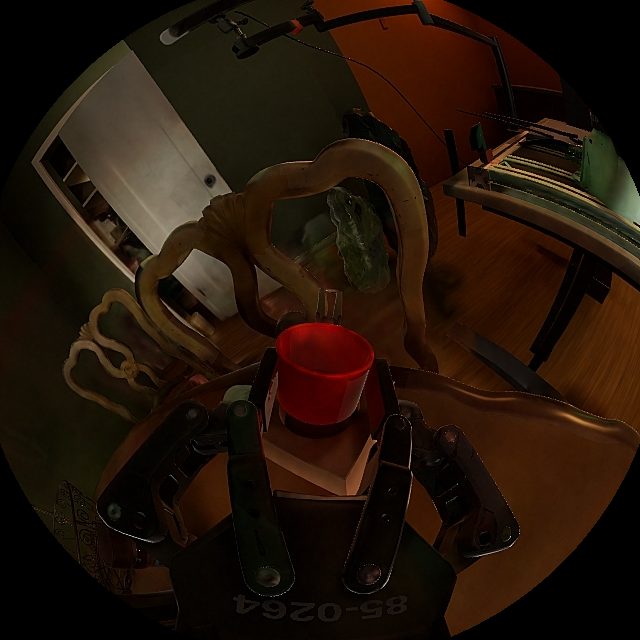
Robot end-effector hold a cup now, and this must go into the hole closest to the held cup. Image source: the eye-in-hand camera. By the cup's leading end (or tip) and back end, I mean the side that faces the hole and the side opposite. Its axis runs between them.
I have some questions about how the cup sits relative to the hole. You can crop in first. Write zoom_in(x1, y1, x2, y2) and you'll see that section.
zoom_in(230, 310, 410, 490)
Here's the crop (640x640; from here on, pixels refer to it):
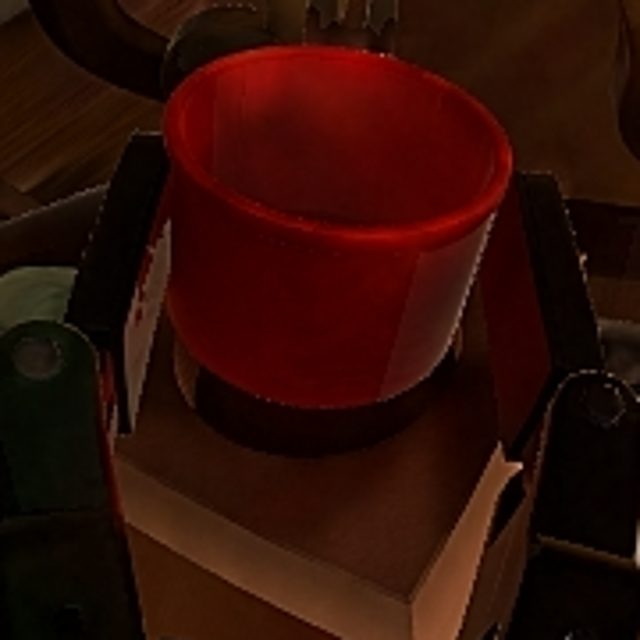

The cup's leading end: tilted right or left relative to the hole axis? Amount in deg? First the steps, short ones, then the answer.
Leading end at (311, 299)
30 mm back along its center line: (335, 155)
If it were straight, that would be at (286, 166)
The difference has a component of 50.3 px right
At about 6.76 px/mm, that's 50.3 / 6.76 = 7.4 mm
Its back end leans asin(7.4 / 30) = 14° that way, so its leading end points left
Answer: Left, 14°

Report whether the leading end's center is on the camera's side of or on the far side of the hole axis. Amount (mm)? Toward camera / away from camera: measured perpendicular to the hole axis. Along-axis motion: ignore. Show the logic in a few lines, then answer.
Leading end at (311, 299), hole at (315, 333)
Gap along the axis ≈ 7.8 mm
Pushed straight in, it lands at (317, 327)
Its miss has a component of 5.9 px away from the camera
Scale that way ≈ 4.35 px/mm
Offset = 5.9 / 4.35 = 1.4 mm
Answer: Far side, 1.4 mm

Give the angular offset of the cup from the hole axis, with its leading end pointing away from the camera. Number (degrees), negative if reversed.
-4

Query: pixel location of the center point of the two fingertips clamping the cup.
(329, 195)

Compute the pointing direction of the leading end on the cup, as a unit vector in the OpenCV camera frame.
[-0.12, 0.89, 0.43]

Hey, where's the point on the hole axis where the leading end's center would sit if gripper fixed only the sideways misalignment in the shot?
(310, 305)
